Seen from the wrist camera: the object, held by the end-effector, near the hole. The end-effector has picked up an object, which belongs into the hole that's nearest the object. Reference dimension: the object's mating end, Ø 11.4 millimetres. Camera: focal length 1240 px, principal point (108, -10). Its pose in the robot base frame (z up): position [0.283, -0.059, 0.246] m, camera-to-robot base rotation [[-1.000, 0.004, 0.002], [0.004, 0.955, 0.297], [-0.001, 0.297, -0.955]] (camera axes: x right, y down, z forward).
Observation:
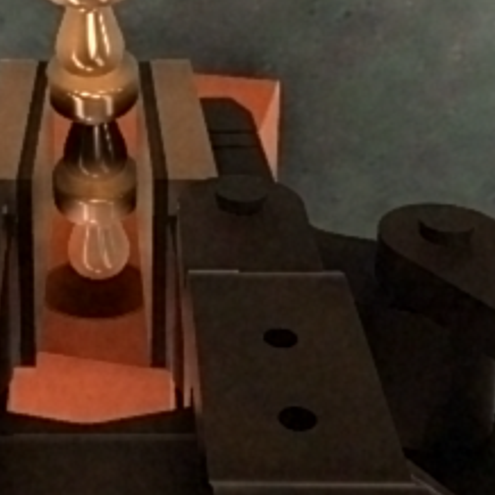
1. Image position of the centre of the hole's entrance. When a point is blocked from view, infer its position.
(96, 288)
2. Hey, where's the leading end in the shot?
(99, 264)
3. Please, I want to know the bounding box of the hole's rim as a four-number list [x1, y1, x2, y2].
[41, 260, 152, 318]
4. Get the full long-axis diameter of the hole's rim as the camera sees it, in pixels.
111
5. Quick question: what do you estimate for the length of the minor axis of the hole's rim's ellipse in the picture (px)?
58
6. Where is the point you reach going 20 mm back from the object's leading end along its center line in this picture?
(95, 148)
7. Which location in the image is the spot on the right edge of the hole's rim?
(152, 287)
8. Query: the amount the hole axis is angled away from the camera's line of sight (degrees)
59
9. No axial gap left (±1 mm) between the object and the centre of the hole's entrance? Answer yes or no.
No
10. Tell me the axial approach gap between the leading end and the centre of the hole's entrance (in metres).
0.0059
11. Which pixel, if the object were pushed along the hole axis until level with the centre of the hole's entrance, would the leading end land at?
(99, 301)
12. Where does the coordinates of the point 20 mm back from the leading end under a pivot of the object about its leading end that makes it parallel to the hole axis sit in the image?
(98, 128)
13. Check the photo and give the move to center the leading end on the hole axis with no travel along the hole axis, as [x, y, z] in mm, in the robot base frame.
[0.4, 0.0, -3.6]
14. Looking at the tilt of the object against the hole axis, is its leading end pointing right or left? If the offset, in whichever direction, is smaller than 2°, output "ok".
ok
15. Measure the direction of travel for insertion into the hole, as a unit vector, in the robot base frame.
[0.00, 1.00, 0.00]
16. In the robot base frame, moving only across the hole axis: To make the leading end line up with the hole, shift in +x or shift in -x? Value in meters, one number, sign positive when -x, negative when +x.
-0.0004
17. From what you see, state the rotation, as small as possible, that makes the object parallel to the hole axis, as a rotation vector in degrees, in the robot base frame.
[14, 0, -1]
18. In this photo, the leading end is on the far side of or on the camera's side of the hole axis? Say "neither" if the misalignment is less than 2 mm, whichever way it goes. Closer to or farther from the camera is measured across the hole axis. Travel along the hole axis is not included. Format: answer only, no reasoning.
Camera's side
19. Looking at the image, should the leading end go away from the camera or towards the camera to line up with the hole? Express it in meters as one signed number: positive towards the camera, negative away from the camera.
-0.0036
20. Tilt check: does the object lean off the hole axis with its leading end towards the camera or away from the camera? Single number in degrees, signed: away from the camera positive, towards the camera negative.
14
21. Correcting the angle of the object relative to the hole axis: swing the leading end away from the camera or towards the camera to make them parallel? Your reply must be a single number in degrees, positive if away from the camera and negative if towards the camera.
-14
